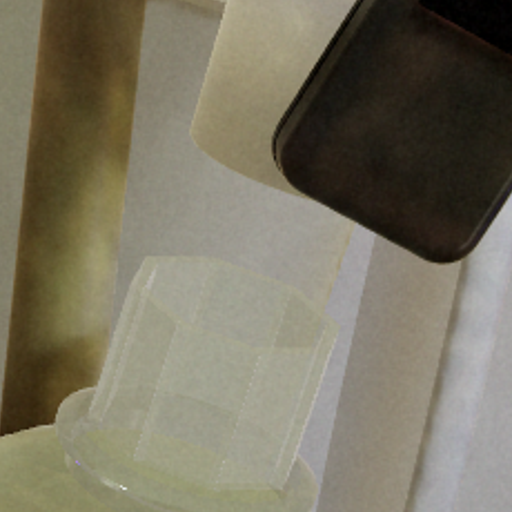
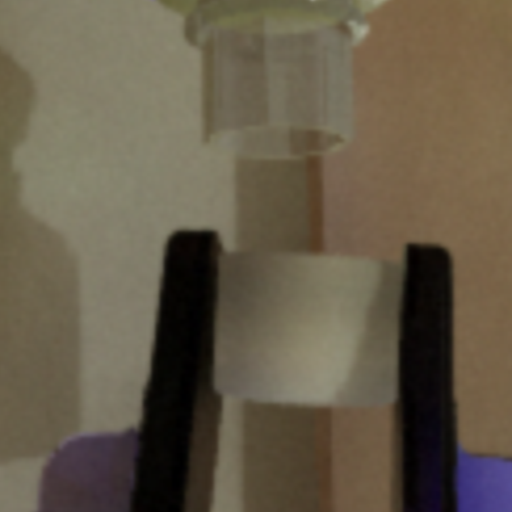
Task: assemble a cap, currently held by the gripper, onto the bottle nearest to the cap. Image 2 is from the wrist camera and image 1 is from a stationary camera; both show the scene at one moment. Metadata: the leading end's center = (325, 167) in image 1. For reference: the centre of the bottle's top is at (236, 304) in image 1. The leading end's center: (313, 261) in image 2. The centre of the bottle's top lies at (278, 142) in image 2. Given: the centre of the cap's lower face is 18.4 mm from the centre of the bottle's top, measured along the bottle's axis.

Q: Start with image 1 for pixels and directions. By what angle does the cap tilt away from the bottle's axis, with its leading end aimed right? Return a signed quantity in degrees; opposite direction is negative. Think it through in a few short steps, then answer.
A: Leading end at (325, 167)
10 mm back along its center line: (351, 73)
If it were straight, that would be at (355, 77)
The difference has a component of 5.4 px left
At about 10.16 px/mm, that's 5.4 / 10.16 = 0.5 mm
Its tail end leans asin(0.5 / 10) = 3° that way, so its leading end points right
Answer: 3
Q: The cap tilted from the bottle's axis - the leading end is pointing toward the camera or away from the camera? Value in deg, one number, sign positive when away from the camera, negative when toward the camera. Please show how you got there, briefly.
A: Leading end at (325, 167)
10 mm back along its center line: (351, 73)
If it were straight, that would be at (355, 77)
The difference has a component of 2.6 px away from the camera
At about 3.16 px/mm, that's 2.6 / 3.16 = 0.8 mm
Its tail end leans asin(0.8 / 10) = 5° that way, so its leading end points toward the camera
Answer: -5
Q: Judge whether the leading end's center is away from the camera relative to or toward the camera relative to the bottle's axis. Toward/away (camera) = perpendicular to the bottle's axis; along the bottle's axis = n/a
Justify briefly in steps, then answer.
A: Image 1: leading end at (325, 167), bottle at (236, 304)
Image 2: leading end at (313, 261), bottle at (278, 142)
Let g be the gap along the axis, d the offset away from image 1's camera, and s the offset to the right in image 1
s ≈ 4.1 mm
In image 1 it looks 15.8 mm out along the axis: 0.93 g + 0.36 d = 15.8
In image 2 it looks 4.5 mm across the axis (right is positive): -0.98 d + 0.21 s = 4.5
Solving: g = 18.4 mm, d = -3.7 mm
Answer: toward
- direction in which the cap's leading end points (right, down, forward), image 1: [-0.23, 0.94, 0.26]
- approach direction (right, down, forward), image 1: [-0.26, 0.90, 0.34]
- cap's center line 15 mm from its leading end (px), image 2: (306, 367)
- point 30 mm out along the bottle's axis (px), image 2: (284, 344)
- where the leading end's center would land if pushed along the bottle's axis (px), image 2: (309, 136)
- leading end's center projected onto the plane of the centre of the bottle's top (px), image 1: (270, 330)
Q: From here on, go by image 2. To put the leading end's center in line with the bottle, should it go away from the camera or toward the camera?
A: away
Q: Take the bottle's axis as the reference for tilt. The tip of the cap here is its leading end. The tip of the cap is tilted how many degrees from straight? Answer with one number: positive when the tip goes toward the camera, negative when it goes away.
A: +2°
